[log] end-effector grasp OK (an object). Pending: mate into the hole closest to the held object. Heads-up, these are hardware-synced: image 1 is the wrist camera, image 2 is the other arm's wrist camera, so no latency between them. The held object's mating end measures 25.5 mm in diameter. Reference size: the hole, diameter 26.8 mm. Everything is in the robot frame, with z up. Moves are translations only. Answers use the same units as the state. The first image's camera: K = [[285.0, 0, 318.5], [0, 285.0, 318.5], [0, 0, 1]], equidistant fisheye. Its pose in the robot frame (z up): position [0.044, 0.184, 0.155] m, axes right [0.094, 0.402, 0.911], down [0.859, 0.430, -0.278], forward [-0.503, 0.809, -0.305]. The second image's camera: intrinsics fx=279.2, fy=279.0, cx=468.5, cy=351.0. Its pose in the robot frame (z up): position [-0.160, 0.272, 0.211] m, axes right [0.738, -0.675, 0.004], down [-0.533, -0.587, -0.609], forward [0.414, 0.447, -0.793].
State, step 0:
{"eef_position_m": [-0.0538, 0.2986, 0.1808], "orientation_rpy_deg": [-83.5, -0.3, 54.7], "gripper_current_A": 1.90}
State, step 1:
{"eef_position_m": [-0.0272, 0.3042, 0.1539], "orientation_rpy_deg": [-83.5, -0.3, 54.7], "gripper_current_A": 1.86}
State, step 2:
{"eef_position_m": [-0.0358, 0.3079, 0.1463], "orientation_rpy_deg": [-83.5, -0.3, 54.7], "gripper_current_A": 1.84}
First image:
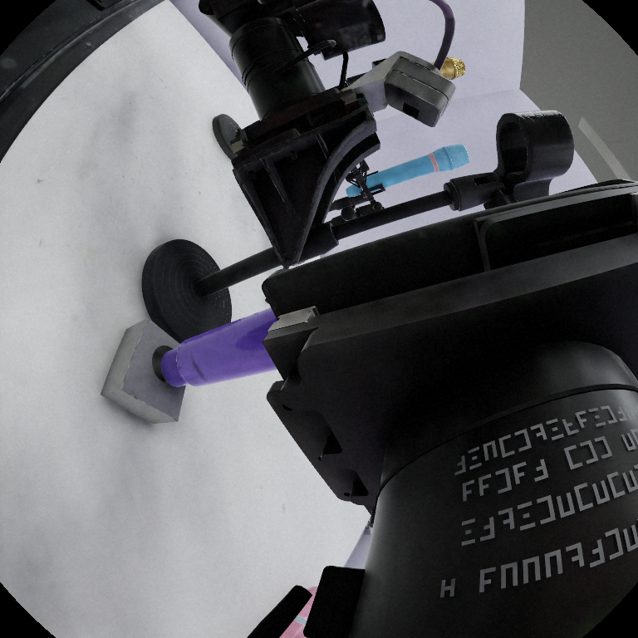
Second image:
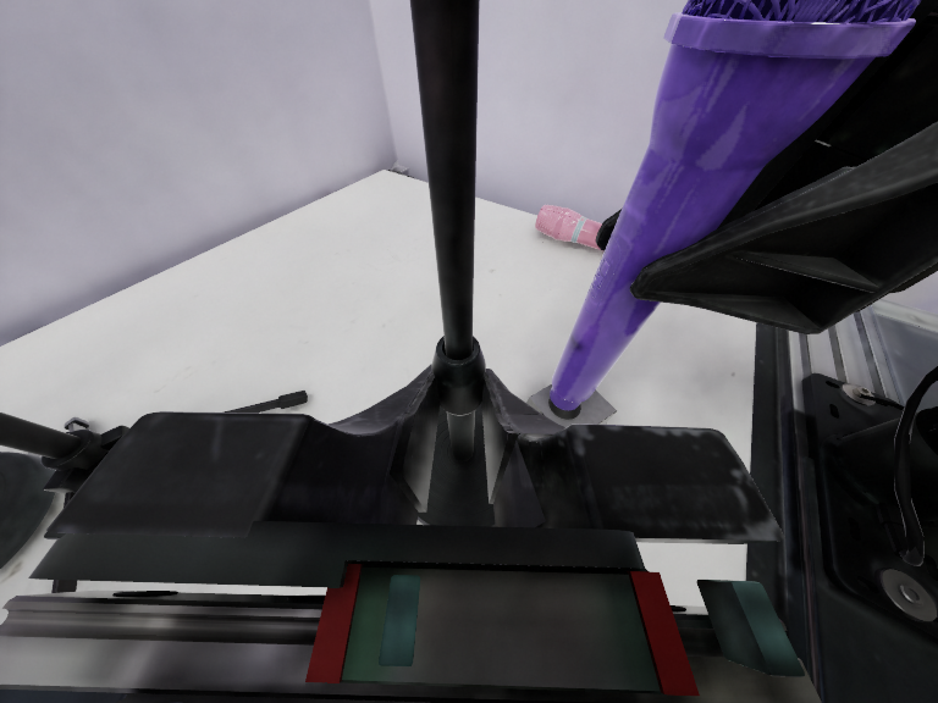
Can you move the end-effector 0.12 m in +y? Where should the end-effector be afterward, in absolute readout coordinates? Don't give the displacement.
[-0.0358, 0.4279, 0.1463]

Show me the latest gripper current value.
1.84 A

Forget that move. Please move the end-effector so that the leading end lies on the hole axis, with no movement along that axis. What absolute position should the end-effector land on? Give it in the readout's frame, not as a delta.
[-0.0387, 0.3044, 0.1463]
